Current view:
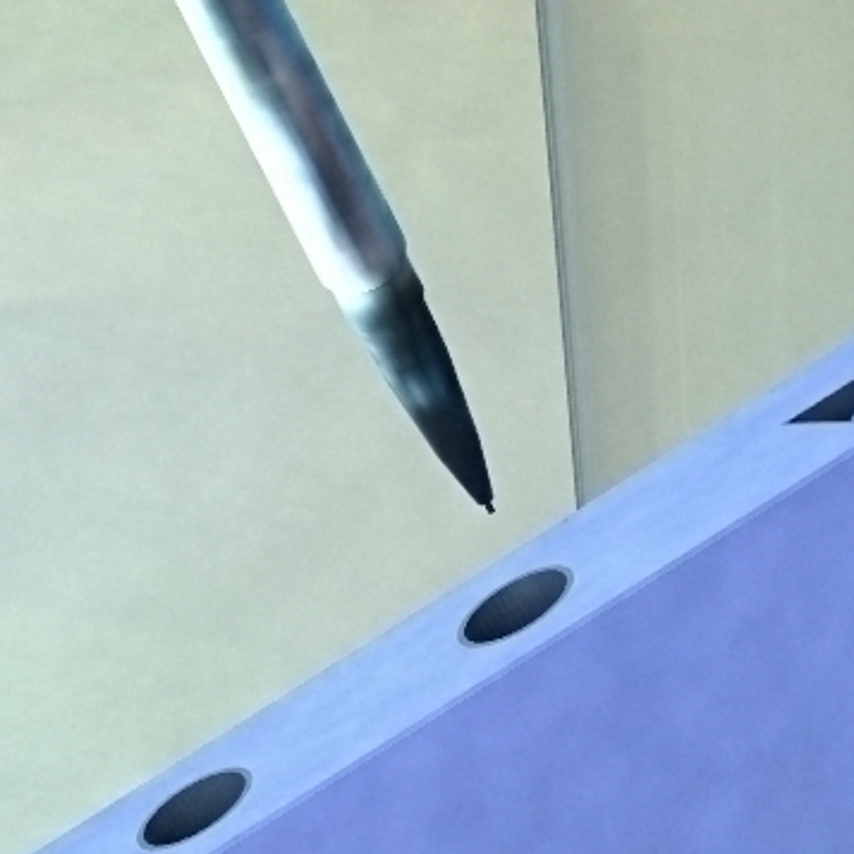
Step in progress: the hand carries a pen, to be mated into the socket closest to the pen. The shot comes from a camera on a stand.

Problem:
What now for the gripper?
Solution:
Swing the pen's back end 4° to the left and 11° away from the viewer, pivoting on its leading end. Move the pen 0.003 m to the left and 0.003 m away from the viewer. Then guide it straight in.
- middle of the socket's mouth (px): (515, 606)
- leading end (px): (491, 511)
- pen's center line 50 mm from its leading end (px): (278, 93)
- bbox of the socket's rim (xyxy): [464, 570, 566, 642]
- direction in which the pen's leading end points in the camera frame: [0.40, 0.76, 0.52]
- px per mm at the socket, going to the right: 10.7
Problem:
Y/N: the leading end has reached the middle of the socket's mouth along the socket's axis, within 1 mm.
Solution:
no
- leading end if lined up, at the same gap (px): (460, 517)
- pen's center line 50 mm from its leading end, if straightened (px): (221, 77)
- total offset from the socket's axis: 0.004 m
